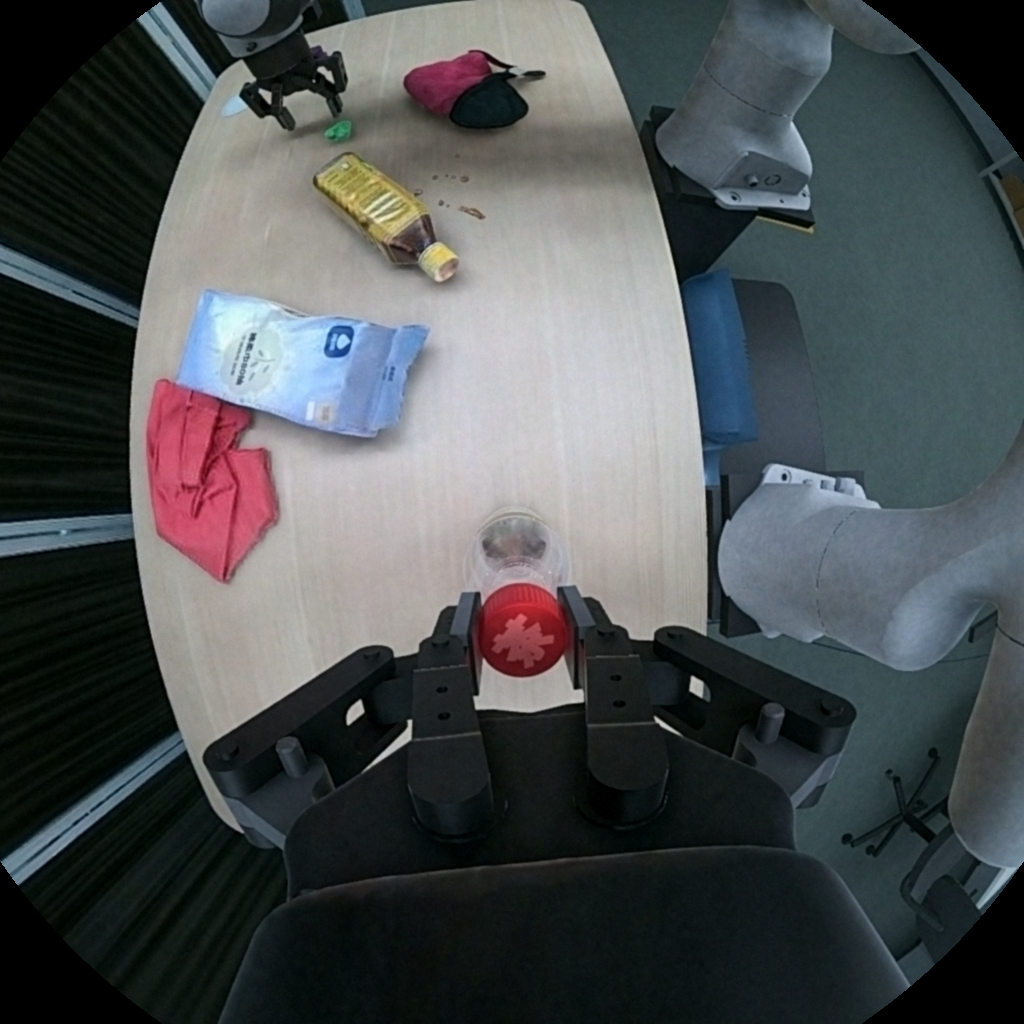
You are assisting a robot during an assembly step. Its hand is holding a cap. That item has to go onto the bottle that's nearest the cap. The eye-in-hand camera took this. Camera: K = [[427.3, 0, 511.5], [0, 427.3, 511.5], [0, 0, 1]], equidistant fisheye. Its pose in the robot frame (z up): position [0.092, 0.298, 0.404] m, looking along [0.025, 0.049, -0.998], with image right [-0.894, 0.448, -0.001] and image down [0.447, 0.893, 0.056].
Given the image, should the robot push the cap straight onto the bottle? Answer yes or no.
No. Tilt the cap's rear end 9 deg to the near side, pivoting on its leading end. Then guide it straight on.
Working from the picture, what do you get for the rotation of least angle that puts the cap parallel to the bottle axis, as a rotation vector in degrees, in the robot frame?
[8, -3, 0]
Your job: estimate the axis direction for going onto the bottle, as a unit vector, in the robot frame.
[0.00, 0.00, -1.00]
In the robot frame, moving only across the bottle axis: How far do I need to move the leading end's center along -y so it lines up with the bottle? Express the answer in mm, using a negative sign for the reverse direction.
0
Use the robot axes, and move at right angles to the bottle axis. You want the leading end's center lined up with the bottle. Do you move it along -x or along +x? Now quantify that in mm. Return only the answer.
0 mm
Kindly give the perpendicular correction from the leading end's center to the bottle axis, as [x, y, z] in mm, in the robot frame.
[-0.1, -0.1, 0.0]
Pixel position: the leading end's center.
(520, 620)
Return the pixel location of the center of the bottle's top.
(519, 600)
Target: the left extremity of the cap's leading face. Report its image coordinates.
(479, 623)
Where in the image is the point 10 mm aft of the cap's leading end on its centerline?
(522, 634)
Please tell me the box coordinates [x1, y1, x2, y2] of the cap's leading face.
[479, 582, 562, 656]
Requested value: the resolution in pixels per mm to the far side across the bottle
2.3
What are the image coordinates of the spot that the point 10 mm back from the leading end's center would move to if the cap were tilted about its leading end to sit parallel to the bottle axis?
(521, 629)
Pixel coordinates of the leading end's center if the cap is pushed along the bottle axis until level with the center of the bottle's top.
(519, 601)
